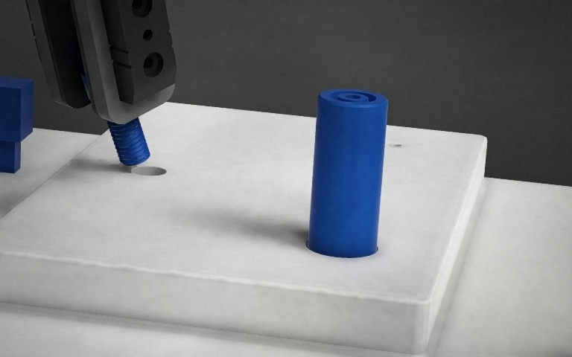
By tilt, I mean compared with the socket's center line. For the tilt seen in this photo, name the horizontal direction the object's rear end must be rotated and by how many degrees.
Right, 18°
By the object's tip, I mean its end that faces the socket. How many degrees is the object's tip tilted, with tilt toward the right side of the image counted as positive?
18°
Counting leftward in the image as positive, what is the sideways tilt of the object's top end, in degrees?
18°
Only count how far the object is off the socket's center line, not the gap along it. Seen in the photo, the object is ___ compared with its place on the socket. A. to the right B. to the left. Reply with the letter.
B
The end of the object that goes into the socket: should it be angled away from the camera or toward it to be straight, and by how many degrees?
Toward the camera, 15°
